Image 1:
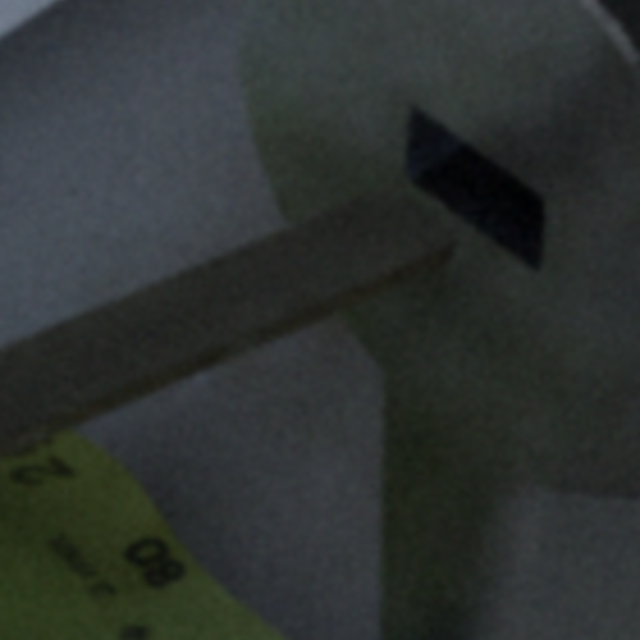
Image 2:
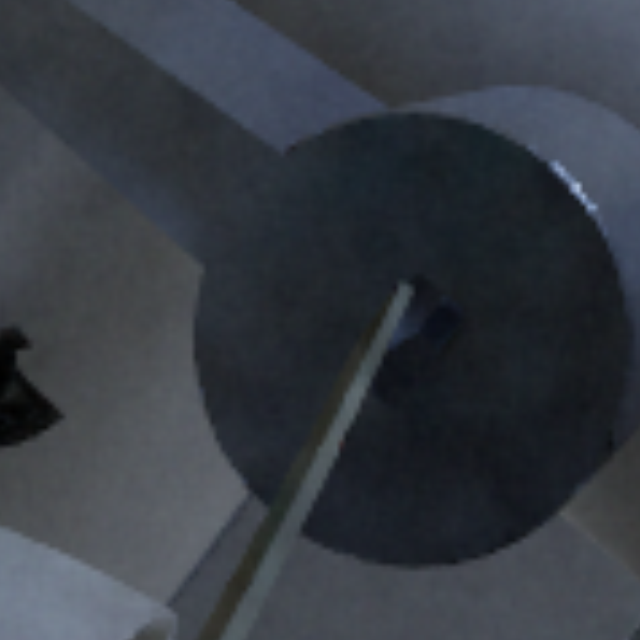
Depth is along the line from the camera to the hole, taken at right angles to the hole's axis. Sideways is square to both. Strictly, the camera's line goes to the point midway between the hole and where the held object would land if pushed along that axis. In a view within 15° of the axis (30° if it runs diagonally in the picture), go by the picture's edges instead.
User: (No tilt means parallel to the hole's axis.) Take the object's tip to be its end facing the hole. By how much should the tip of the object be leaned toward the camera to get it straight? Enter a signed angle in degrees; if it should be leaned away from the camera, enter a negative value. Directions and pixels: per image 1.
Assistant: 10°

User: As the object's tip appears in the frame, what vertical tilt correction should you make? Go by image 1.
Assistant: Tip tilted up

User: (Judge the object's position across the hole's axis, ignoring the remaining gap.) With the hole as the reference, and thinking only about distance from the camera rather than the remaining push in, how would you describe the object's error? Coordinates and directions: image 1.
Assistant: Further from the camera than the target

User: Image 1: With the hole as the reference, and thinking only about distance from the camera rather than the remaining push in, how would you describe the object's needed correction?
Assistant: Closer to the camera

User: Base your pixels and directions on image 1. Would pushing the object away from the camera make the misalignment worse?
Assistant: Yes
